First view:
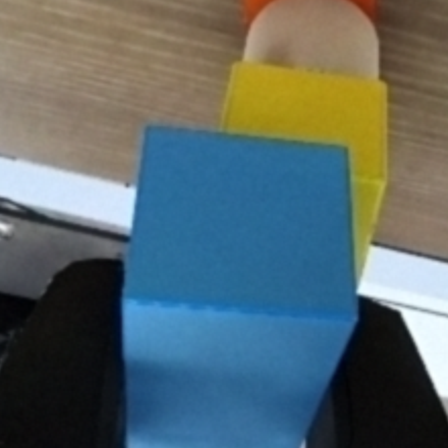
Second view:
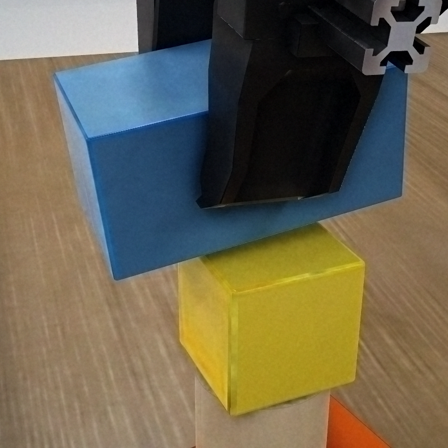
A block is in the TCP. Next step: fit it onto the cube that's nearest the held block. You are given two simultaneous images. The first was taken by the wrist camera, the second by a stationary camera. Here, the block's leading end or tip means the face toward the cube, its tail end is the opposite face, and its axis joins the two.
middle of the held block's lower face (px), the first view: (230, 255)
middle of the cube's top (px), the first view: (291, 231)
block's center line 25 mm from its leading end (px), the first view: (224, 384)
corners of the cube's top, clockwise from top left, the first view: (210, 156), (389, 178), (359, 295), (207, 276)
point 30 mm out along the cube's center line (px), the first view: (275, 368)
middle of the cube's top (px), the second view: (268, 243)
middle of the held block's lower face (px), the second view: (239, 200)
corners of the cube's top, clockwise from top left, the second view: (173, 226), (299, 202), (370, 261), (231, 294)
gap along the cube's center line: 6 mm
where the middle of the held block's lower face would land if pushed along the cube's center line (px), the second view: (238, 224)
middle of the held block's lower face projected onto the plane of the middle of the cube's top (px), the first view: (234, 232)

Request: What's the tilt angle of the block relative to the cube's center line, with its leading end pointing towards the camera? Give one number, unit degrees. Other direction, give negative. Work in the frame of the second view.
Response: -8.4

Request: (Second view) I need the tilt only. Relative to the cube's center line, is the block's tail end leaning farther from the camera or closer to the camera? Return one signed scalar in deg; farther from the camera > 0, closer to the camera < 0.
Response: -8.4

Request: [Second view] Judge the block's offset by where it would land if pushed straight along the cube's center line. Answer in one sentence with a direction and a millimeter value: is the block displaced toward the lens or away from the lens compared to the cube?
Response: It is displaced 8 mm away from the lens.

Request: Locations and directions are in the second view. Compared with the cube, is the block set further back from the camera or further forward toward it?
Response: Further back

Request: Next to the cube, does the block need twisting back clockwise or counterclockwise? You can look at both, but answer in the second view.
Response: counterclockwise

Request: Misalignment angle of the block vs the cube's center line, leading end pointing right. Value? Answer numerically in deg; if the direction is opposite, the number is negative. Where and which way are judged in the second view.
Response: 4.5

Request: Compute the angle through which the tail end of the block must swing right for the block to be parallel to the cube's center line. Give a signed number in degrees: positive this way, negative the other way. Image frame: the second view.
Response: 4.5

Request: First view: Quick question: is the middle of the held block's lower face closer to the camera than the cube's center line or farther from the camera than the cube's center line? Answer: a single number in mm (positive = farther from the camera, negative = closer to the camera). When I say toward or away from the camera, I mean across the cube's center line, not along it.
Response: 2

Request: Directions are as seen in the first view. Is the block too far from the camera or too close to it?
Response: Too far from the camera, by 2 mm.
